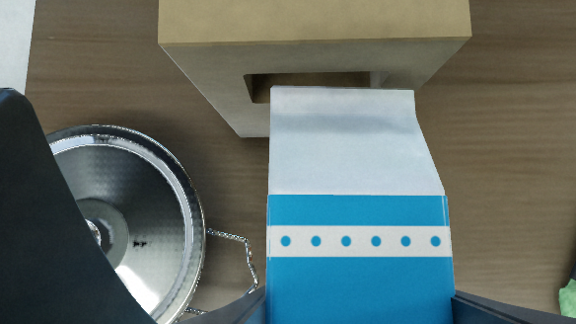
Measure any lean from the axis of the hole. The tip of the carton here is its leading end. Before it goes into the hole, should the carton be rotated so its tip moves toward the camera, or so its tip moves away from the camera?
It should be rotated so its tip moves toward the camera.
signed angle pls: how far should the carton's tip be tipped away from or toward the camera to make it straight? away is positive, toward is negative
-5°
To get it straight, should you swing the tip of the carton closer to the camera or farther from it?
closer
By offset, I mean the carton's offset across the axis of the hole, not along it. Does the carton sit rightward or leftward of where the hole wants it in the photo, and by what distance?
Rightward, 8.1 mm
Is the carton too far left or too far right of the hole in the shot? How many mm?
Right, 8.1 mm
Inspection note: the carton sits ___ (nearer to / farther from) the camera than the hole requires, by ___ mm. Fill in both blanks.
Nearer to, 17.8 mm
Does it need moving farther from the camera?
Yes.
